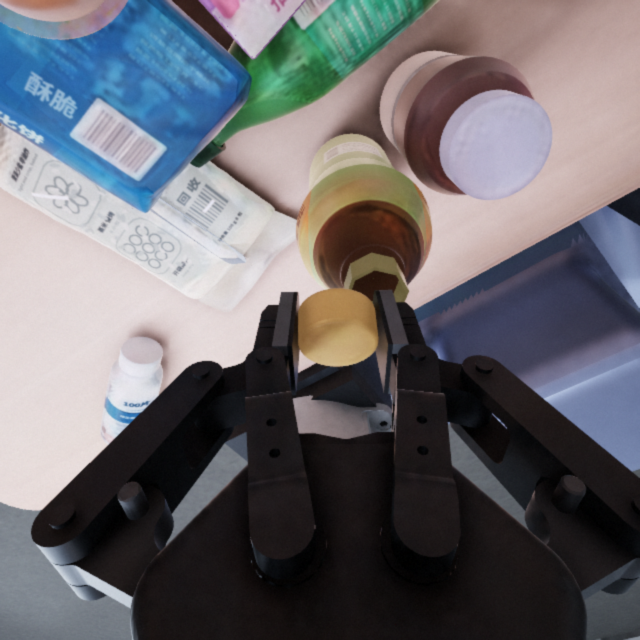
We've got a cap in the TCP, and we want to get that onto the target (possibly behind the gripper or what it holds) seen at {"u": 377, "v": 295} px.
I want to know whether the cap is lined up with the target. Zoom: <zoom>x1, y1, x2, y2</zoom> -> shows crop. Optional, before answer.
<zoom>200, 190, 440, 430</zoom>
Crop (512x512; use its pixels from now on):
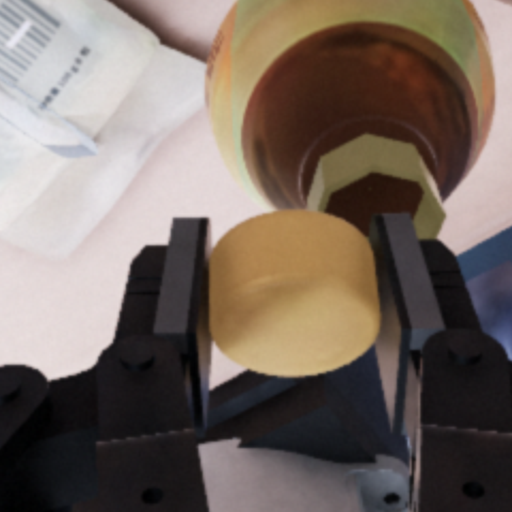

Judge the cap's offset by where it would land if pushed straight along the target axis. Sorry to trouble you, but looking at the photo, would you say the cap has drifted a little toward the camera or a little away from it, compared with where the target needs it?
away

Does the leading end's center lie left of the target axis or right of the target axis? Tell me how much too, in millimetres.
Left, 17 mm

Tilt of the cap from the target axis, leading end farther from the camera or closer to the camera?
Closer

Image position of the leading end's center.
(290, 262)

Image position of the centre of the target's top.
(377, 224)

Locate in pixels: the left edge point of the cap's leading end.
(209, 271)

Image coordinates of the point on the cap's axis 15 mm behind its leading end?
(294, 327)

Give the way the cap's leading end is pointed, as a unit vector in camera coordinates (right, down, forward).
[-0.02, -0.78, 0.63]

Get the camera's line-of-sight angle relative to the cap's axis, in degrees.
50°

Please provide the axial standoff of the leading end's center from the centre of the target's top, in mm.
5 mm

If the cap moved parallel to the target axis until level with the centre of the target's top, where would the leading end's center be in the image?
(290, 247)

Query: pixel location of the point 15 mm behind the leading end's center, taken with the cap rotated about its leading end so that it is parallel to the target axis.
(293, 310)

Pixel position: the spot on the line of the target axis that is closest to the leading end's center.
(380, 239)
